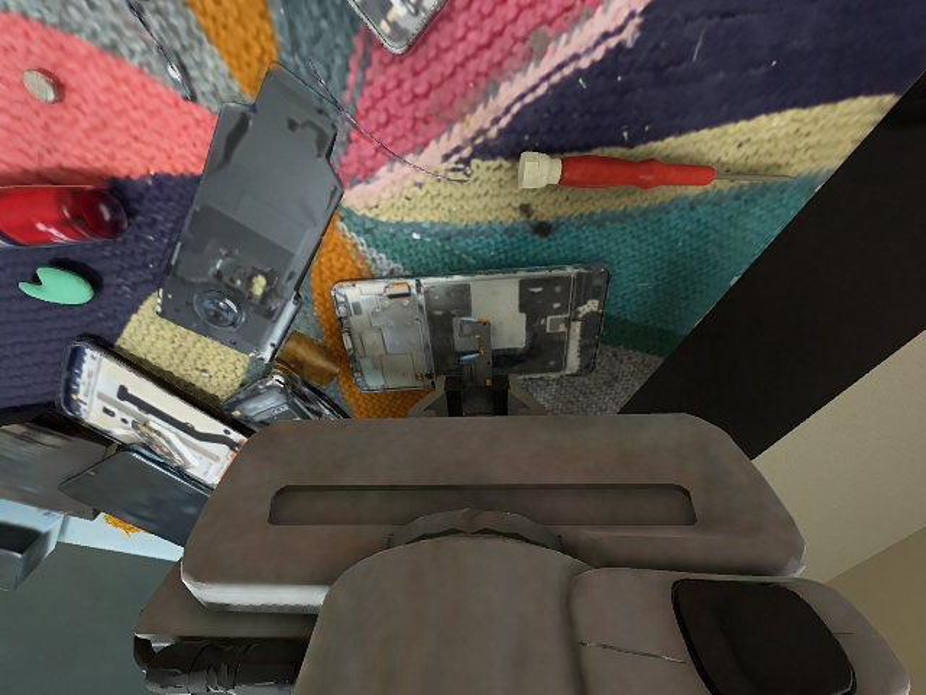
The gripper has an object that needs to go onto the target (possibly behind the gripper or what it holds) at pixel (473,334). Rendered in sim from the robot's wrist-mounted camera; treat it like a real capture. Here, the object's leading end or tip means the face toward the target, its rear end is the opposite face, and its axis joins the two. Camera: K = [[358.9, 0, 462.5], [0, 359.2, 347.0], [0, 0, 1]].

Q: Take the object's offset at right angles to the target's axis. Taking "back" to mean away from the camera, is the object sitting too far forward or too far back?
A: too far back

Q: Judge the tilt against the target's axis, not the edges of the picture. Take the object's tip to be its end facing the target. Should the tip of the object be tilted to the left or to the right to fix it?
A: The tip should be tilted to the left.

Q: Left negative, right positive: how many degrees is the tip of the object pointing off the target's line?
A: 3°

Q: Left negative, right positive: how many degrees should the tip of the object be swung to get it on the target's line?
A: -3°
